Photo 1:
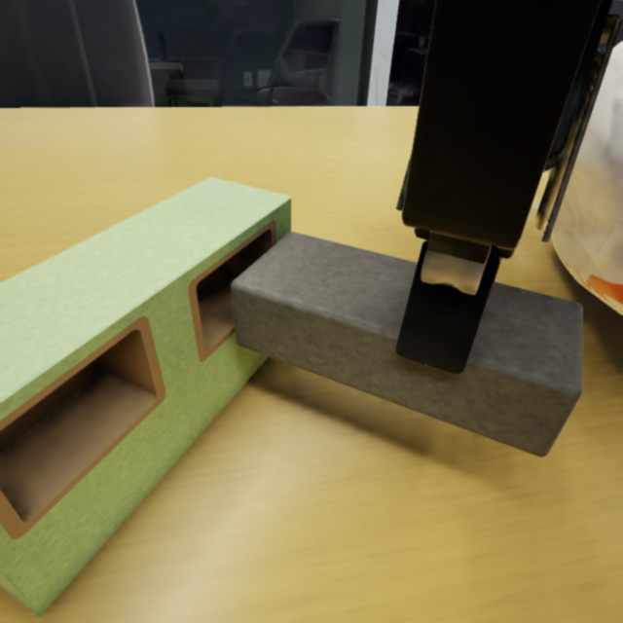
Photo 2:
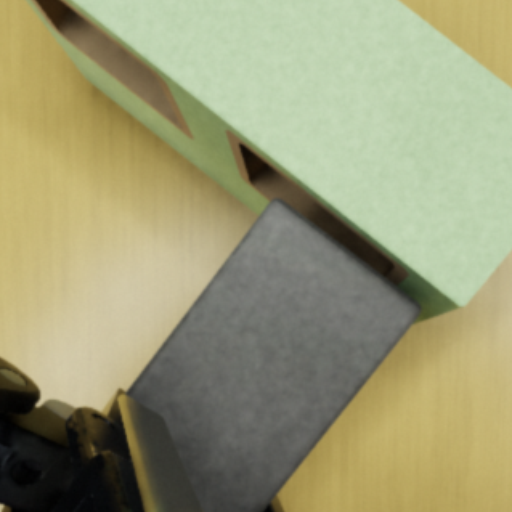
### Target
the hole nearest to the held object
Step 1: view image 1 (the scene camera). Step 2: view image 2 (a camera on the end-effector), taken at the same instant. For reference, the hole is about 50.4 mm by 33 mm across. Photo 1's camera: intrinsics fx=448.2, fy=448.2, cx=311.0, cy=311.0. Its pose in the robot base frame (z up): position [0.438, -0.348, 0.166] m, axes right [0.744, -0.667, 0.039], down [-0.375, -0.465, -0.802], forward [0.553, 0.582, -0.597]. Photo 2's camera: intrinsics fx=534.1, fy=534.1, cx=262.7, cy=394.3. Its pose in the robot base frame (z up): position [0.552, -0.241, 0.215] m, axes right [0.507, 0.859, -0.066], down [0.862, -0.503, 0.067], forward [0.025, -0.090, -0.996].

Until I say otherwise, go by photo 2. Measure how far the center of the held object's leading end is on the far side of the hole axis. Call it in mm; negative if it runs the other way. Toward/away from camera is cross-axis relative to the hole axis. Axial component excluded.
4.3
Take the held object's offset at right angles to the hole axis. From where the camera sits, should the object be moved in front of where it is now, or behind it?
in front
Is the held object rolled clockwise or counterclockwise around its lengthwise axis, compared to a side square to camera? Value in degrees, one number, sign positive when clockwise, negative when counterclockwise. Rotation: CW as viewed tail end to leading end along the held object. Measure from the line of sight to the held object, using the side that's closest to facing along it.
-3
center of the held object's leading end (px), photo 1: [263, 285]
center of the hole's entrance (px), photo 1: [239, 287]
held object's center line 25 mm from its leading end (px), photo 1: [314, 300]
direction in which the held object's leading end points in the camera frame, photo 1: [-0.90, -0.28, 0.34]
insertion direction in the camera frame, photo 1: [-0.89, -0.30, 0.35]
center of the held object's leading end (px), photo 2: [345, 261]
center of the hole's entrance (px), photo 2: [315, 220]
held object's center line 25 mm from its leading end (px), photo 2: [292, 330]
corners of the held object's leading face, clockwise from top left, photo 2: [275, 191], [426, 306], [403, 317], [280, 224]
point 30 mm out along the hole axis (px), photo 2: [248, 305]
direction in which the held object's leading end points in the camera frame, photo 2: [0.61, -0.79, -0.08]
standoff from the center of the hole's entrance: 2.5 mm
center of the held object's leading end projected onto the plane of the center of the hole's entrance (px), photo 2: [351, 254]
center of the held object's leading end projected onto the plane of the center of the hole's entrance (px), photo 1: [258, 283]
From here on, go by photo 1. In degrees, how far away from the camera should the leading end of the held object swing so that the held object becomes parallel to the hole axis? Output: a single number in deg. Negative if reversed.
0
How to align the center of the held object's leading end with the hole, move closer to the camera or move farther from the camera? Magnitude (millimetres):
14.0 mm closer
